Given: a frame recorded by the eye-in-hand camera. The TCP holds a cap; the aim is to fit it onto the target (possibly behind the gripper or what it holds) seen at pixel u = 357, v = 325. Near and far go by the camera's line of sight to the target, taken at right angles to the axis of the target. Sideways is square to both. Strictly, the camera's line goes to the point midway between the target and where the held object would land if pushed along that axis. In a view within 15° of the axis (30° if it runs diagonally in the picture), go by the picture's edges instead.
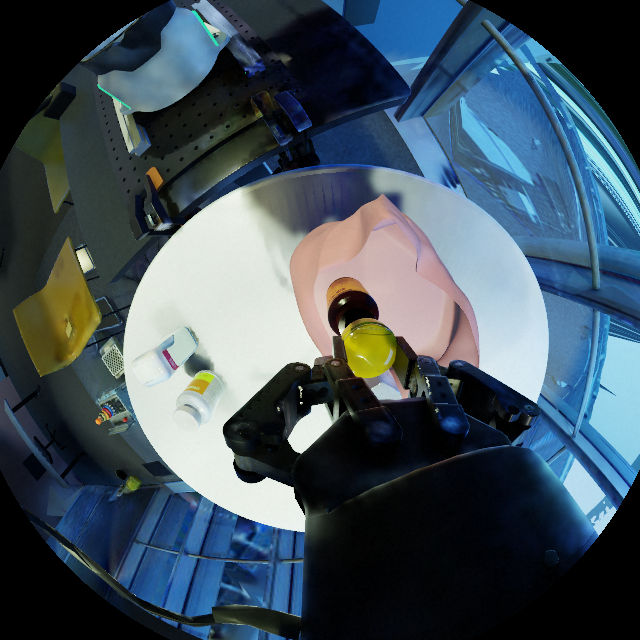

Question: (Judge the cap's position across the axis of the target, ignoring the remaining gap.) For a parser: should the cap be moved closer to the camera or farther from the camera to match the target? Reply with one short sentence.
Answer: It should be moved closer to the camera.
